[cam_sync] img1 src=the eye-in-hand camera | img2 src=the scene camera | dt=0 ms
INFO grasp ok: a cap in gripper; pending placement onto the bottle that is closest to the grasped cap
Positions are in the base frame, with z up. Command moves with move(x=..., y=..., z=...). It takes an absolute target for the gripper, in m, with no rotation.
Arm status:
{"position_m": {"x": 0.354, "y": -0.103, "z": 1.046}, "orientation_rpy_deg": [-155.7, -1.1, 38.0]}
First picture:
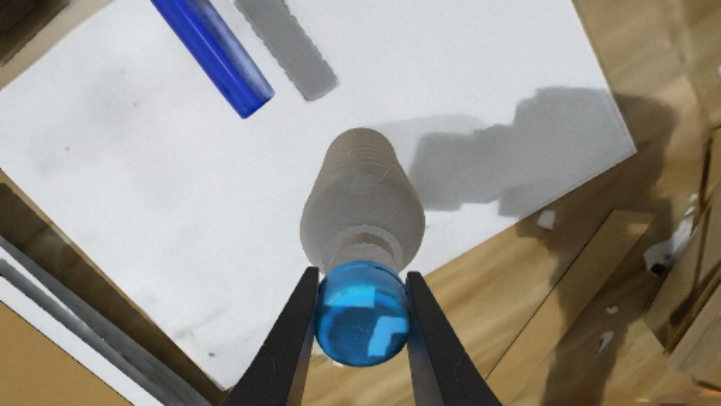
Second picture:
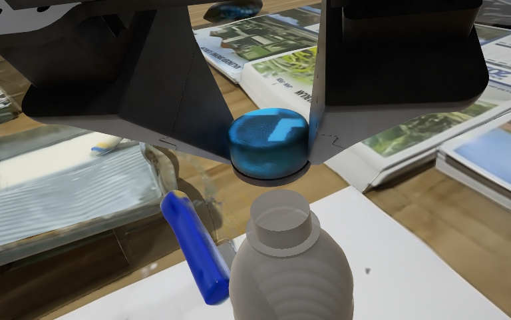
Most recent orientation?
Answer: [-155.7, -1.1, 38.0]

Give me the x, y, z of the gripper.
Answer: {"x": 0.354, "y": -0.103, "z": 1.046}

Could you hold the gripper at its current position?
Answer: move(x=0.354, y=-0.103, z=1.046)

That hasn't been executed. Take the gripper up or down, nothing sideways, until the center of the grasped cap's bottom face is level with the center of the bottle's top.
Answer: move(x=0.354, y=-0.103, z=1.022)
